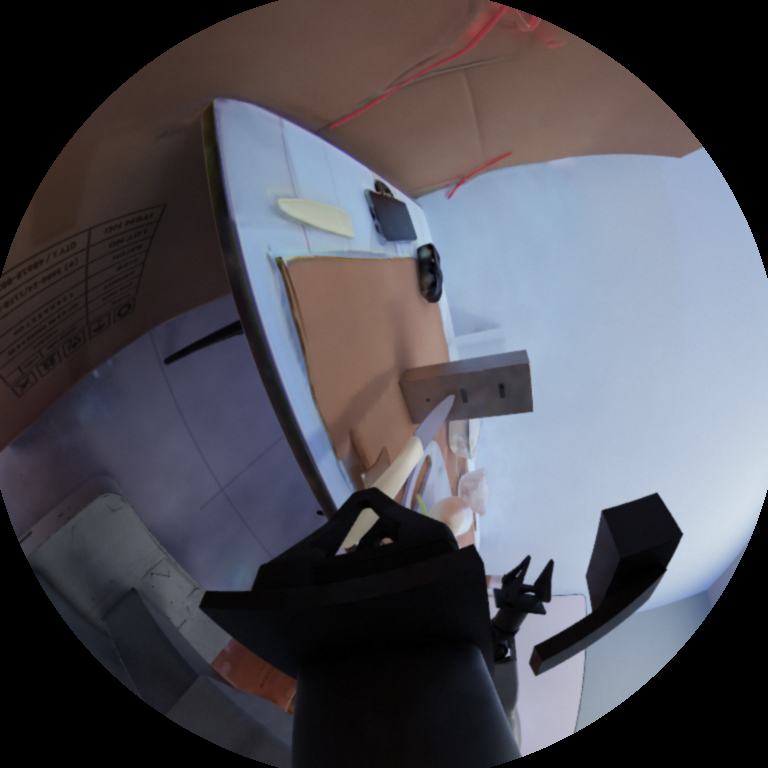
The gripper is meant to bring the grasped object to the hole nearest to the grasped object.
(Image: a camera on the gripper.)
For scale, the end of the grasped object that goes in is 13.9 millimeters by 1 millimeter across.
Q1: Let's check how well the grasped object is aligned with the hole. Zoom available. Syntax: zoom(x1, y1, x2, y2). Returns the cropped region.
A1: zoom(410, 350, 510, 450)
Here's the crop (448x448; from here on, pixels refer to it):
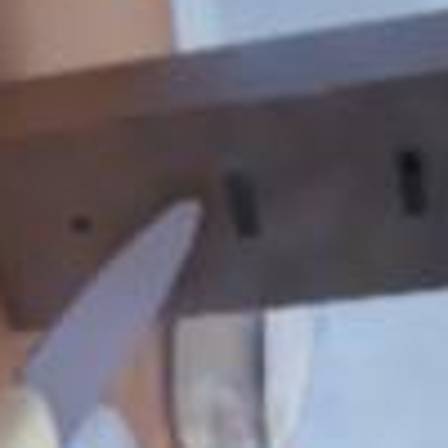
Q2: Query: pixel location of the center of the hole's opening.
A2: (241, 205)
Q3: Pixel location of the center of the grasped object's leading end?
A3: (198, 204)
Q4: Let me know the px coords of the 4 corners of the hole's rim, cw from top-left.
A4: (222, 174), (245, 171), (260, 235), (238, 238)
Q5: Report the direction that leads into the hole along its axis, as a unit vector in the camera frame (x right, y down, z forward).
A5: [0.34, -0.49, 0.80]
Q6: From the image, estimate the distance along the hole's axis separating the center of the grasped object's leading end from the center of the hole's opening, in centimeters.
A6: 0.84
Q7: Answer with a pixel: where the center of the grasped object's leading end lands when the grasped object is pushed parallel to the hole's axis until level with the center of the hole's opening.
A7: (202, 185)
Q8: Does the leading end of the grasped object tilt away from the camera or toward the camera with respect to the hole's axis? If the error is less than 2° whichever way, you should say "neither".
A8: Away
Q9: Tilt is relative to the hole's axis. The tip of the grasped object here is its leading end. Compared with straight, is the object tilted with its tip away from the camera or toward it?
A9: It's tilted with its tip away from the camera.
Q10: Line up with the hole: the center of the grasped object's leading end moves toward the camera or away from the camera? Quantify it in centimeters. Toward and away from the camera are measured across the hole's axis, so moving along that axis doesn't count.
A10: 0.32 cm away
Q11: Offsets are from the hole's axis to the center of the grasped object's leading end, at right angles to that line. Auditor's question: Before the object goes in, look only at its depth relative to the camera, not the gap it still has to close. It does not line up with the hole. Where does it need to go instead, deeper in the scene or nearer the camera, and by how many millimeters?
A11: Deeper in the scene, 3.2 mm
